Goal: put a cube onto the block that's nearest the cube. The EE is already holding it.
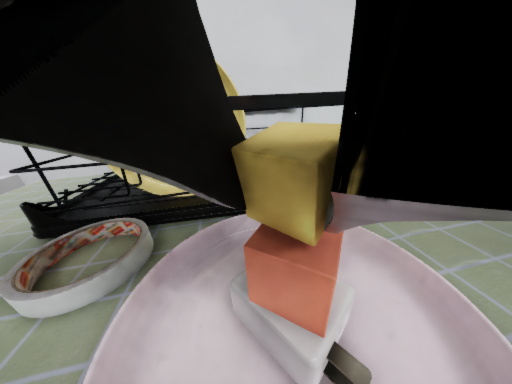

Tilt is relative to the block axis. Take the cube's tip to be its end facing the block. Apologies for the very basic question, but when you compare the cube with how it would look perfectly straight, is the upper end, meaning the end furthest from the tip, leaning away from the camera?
No

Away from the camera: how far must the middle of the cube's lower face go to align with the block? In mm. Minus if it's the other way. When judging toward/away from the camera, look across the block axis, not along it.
-11

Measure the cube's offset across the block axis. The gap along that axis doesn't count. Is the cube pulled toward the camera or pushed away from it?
pushed

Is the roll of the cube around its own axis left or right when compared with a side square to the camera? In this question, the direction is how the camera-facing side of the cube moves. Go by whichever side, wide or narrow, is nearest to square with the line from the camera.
Left

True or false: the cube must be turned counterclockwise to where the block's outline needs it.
True

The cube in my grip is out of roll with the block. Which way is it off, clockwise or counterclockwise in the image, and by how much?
Clockwise, by 11°.

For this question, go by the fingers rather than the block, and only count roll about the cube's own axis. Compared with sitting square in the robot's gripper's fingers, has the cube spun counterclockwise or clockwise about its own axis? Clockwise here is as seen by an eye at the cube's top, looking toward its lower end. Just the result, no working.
Clockwise
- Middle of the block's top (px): (297, 232)
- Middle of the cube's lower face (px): (295, 207)
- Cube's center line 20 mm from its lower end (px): (294, 170)
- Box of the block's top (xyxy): [242, 205, 345, 279]
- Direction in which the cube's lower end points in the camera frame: [0.16, 0.81, 0.57]
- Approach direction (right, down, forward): [0.05, 0.90, 0.43]
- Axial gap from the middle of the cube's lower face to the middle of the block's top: 6 mm
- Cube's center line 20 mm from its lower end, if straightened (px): (297, 167)
